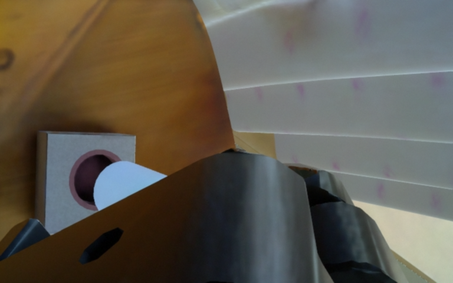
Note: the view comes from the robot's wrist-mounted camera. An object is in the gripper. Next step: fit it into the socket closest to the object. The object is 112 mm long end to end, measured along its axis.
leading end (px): (121, 190)
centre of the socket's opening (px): (99, 180)
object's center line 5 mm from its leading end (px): (125, 192)
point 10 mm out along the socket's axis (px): (103, 182)
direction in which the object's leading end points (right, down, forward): [-0.47, -0.08, 0.88]
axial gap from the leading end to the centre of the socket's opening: 55 mm
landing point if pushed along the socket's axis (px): (90, 176)
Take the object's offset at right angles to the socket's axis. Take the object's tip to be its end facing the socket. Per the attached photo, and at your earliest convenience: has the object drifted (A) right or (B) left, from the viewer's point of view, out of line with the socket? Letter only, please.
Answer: B
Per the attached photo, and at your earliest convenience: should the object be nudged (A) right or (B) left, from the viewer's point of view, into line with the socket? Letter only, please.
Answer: A
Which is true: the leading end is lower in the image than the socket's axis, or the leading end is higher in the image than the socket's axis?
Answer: higher
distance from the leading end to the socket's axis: 5 mm
